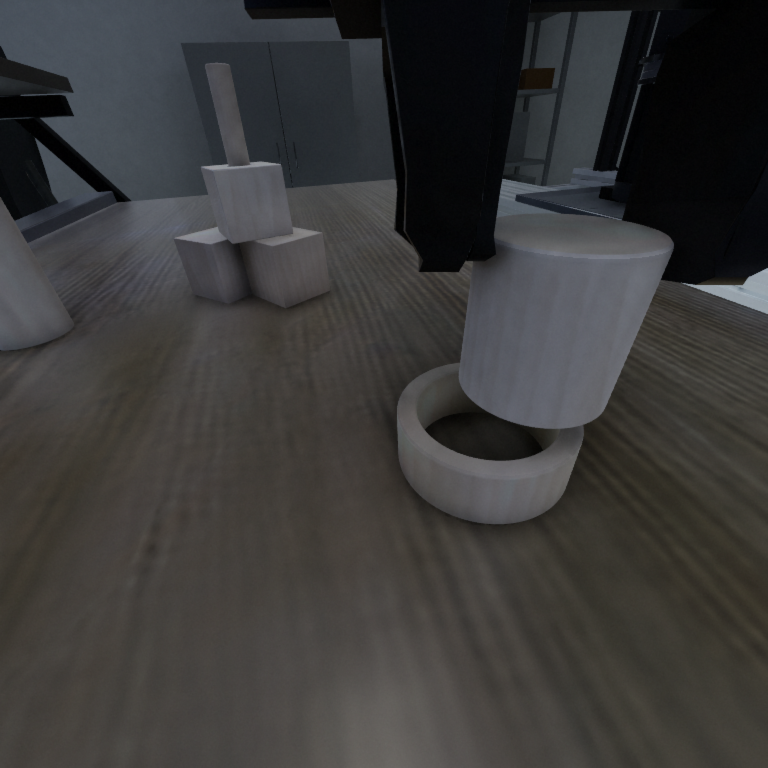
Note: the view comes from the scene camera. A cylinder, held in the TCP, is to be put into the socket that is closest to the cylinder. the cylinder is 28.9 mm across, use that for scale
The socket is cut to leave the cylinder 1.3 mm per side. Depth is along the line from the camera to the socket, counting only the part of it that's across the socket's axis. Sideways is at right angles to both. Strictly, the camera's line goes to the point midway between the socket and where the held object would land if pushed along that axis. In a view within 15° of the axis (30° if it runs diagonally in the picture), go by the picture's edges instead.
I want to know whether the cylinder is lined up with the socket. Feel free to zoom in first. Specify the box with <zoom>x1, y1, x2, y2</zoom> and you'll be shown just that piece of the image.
<zoom>280, 50, 720, 490</zoom>
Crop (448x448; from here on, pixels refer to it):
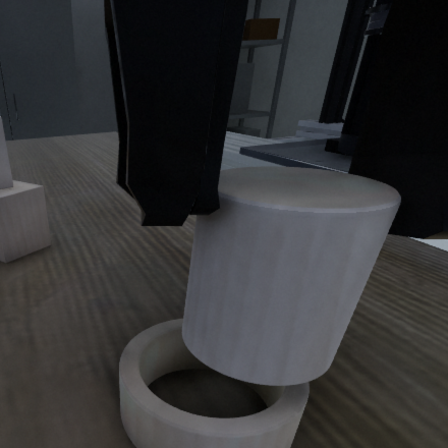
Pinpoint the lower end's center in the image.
[253, 339]
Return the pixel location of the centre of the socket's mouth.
[209, 363]
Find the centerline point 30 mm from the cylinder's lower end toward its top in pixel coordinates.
[294, 183]
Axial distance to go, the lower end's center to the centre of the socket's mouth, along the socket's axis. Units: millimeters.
8.7 mm
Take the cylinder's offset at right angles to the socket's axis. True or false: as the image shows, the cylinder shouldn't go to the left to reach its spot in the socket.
False
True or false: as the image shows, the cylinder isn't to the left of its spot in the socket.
True
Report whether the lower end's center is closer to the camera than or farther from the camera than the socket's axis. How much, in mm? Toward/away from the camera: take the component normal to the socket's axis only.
closer, 0.4 mm
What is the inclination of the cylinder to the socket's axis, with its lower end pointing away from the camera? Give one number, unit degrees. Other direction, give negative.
-1
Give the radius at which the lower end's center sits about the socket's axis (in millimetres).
7.8 mm
